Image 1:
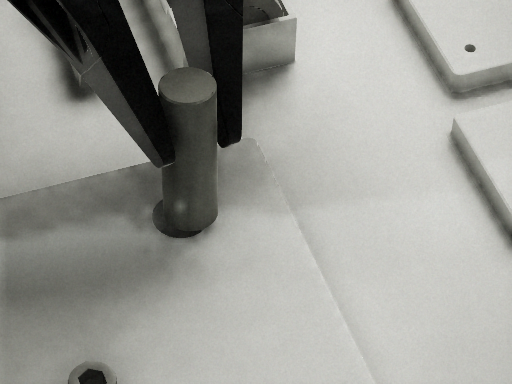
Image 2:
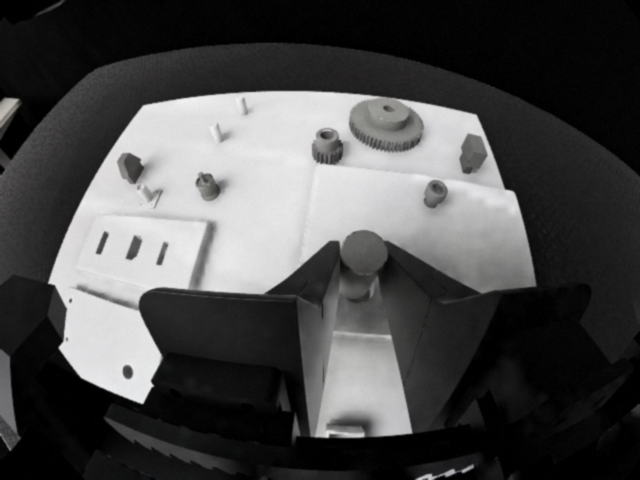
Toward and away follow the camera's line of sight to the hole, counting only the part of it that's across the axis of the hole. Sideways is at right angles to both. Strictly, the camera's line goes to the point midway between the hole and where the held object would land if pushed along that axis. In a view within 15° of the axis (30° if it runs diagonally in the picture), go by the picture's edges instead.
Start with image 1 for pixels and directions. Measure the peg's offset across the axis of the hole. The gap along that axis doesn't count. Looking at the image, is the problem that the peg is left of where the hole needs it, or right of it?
It's right of it.

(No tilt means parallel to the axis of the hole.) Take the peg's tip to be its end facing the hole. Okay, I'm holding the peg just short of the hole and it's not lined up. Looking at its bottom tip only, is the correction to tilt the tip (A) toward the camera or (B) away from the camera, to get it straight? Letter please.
B

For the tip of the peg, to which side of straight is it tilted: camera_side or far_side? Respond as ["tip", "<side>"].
["tip", "camera_side"]

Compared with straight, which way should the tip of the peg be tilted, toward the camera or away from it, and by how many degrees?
Away from the camera, 5°
